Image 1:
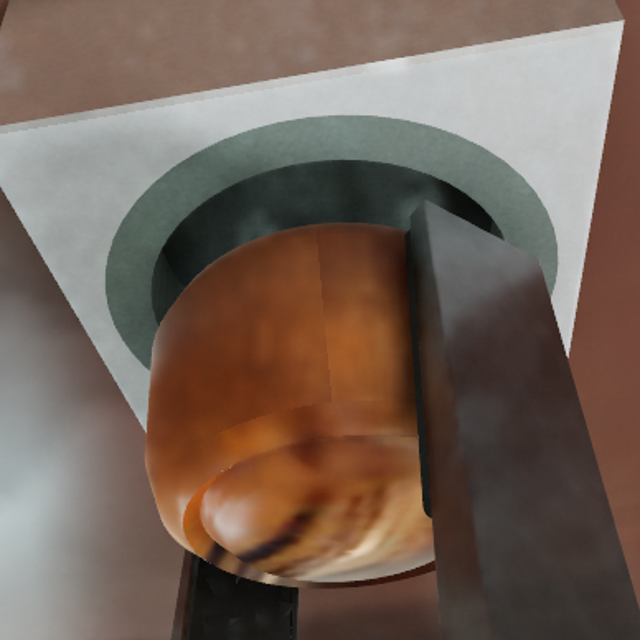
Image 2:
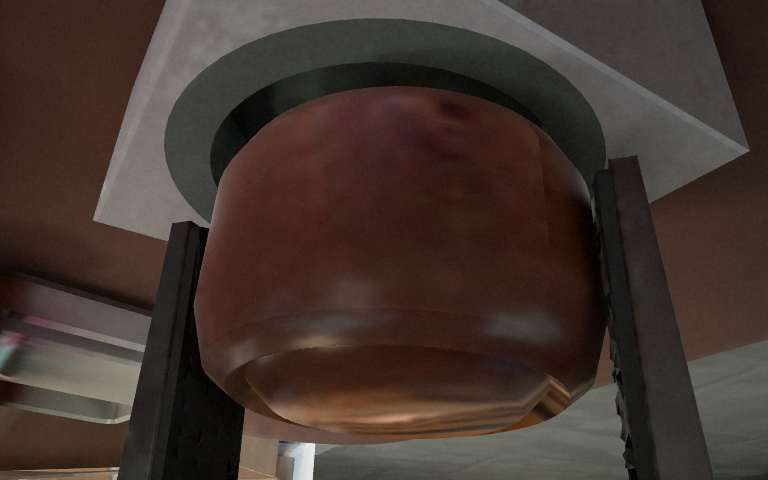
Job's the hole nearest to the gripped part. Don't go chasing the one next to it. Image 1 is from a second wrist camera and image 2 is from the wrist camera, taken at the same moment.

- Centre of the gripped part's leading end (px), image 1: (330, 343)
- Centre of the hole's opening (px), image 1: (331, 303)
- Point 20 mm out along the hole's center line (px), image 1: (338, 387)
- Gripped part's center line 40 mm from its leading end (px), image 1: (348, 530)
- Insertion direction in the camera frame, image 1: [-0.04, -0.81, 0.59]
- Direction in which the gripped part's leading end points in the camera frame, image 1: [-0.05, -0.80, 0.59]
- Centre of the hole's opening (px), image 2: (383, 187)
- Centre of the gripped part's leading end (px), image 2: (402, 201)
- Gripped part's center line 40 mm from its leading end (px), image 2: (395, 410)
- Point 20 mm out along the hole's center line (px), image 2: (380, 276)
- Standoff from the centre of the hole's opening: 6 mm
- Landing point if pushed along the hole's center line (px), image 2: (402, 177)
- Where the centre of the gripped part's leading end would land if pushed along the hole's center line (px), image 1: (328, 321)
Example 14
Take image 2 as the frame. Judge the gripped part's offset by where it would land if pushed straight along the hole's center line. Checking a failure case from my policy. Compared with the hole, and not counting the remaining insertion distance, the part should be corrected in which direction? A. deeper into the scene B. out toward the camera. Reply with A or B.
A
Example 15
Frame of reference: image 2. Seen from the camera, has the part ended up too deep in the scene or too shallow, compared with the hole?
Too shallow
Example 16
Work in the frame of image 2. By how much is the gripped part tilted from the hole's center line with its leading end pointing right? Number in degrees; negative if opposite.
1
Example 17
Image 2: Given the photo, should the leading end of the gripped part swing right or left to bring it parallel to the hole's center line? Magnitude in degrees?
Left, 1°
